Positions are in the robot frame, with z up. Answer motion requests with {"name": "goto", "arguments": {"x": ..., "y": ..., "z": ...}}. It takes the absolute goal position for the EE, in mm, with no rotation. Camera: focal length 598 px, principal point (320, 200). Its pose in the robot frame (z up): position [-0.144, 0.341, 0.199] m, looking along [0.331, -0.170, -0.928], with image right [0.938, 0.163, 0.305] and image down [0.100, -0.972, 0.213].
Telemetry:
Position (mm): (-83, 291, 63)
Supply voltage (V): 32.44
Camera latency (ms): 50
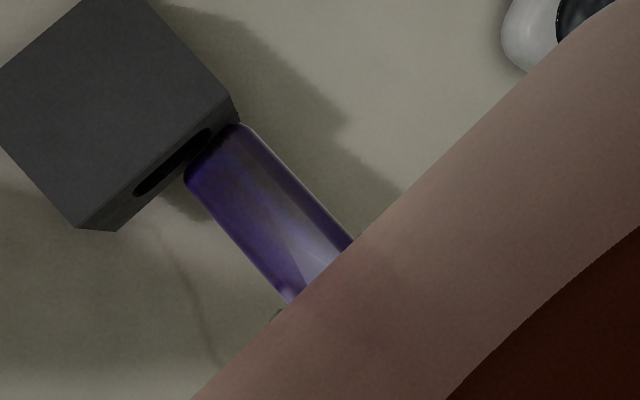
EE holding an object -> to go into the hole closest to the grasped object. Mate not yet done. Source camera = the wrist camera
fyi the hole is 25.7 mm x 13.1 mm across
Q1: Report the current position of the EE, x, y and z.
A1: (-83, 291, 63)
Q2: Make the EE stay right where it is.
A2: {"name": "goto", "arguments": {"x": -83, "y": 291, "z": 63}}
